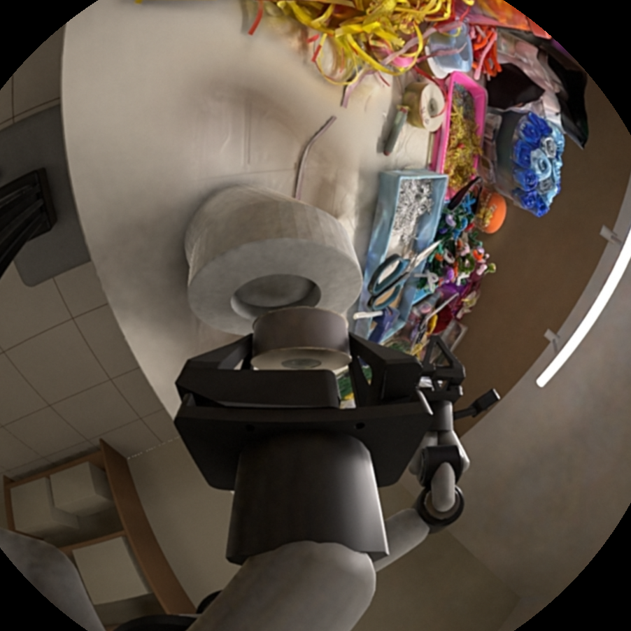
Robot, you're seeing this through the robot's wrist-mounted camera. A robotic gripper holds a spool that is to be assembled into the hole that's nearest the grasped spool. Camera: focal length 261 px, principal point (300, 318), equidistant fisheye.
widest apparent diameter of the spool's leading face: 95 px
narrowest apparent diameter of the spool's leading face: 37 px
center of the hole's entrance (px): (276, 301)
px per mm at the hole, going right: 1.3
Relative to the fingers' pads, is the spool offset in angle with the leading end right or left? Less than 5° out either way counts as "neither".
neither
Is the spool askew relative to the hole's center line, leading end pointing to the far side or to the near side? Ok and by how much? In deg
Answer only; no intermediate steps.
near side, 2.1°
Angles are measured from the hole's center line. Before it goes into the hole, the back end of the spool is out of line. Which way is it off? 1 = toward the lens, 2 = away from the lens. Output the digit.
2
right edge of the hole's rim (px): (321, 295)
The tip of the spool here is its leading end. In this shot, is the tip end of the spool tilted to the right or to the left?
It's tilted to the right.
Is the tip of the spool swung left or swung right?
It's swung right.
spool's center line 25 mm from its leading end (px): (301, 361)
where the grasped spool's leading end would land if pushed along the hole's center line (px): (295, 296)
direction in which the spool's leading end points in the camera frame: [-0.02, -0.91, 0.41]
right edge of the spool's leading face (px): (347, 326)
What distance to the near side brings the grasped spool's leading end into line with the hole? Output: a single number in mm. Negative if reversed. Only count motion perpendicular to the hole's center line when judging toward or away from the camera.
-3
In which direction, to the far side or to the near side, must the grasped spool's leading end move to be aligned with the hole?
far side
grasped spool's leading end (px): (300, 328)
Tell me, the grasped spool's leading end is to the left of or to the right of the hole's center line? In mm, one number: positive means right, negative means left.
15
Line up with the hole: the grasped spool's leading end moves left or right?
left
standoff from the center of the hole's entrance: 27 mm
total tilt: 7.1°
